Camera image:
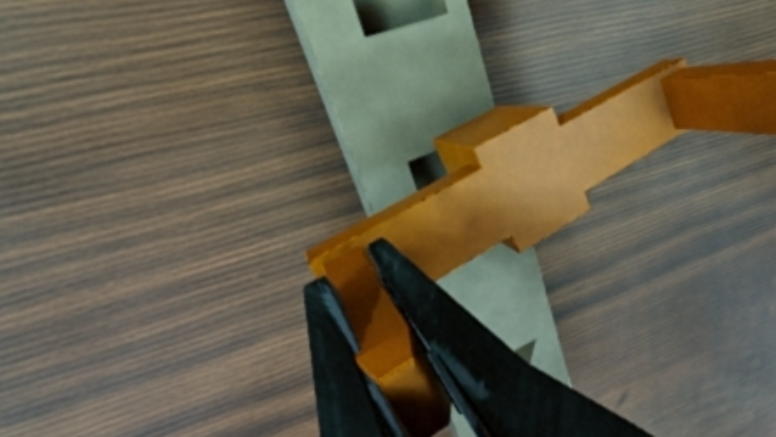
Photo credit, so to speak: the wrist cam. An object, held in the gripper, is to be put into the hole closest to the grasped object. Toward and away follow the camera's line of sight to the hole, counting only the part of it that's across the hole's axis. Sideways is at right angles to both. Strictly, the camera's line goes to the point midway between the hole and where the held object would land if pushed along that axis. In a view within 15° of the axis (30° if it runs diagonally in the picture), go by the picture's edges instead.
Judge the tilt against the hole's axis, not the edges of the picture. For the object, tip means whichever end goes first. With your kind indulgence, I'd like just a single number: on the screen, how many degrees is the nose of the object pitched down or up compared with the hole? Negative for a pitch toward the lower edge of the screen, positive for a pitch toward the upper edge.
-4°
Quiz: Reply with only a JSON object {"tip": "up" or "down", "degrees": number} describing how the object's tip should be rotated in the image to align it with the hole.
{"tip": "up", "degrees": 4}
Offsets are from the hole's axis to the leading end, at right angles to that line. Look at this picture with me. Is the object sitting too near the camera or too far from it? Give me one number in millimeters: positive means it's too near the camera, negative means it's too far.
-1.3 mm
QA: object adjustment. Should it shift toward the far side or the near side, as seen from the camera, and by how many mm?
Near side, 1.3 mm
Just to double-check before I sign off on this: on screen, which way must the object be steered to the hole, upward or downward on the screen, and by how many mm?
Downward, 10.5 mm
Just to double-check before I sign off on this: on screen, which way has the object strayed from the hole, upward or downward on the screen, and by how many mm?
Upward, 10.5 mm
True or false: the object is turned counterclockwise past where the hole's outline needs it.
True
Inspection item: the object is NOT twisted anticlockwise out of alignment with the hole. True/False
False
